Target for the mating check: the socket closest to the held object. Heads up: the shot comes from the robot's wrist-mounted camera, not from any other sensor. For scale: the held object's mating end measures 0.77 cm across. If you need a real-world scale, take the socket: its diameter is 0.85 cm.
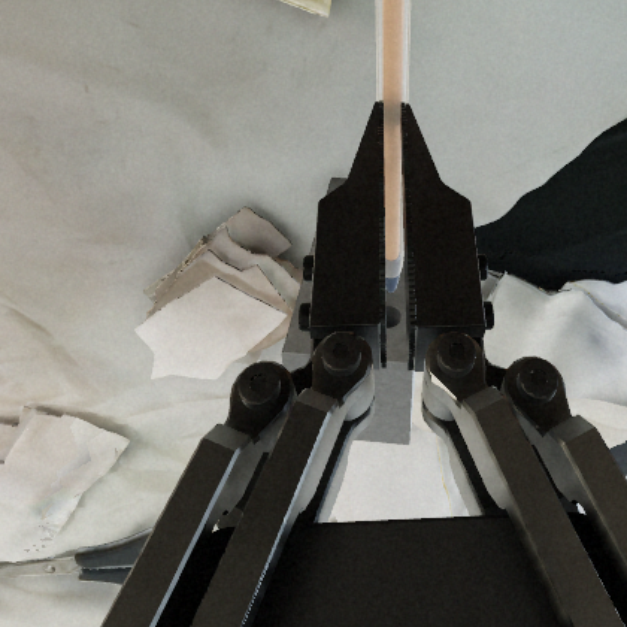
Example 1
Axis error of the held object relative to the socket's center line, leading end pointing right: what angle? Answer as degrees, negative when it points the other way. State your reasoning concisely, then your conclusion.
Leading end at (390, 291)
50 mm back along its center line: (391, 180)
If it were straight, that would be at (392, 169)
The difference has a component of 0.8 px left
At about 3.65 px/mm, that's 0.8 / 3.65 = 0.2 mm
Its back end leans asin(0.2 / 50) = 0° that way
Answer: 0

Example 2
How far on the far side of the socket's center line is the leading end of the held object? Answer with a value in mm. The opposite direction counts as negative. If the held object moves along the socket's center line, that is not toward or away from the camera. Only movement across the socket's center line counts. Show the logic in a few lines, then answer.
Leading end at (390, 291), socket at (388, 316)
Gap along the axis ≈ 17.2 mm
Pushed straight in, it lands at (390, 326)
Its miss has a component of 9.2 px to the near side
Scale that way ≈ 2.55 px/mm
Offset = 9.2 / 2.55 = 3.6 mm
Answer: -3.6

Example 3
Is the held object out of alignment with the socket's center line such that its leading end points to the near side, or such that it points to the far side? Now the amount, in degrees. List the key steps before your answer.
If it were straight, the held object would be seen about 40° from end-on
It's seen about 35° from end-on
Its back end leans 40 - 35 = 5° to the near side, so its leading end points to the far side
Answer: far side, 5°

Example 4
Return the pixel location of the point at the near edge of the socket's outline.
(388, 328)

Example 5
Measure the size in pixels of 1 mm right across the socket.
3.0

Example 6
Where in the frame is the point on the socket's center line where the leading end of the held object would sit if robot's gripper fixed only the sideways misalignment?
(389, 282)

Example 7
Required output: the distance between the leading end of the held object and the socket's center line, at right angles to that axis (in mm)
3.6 mm
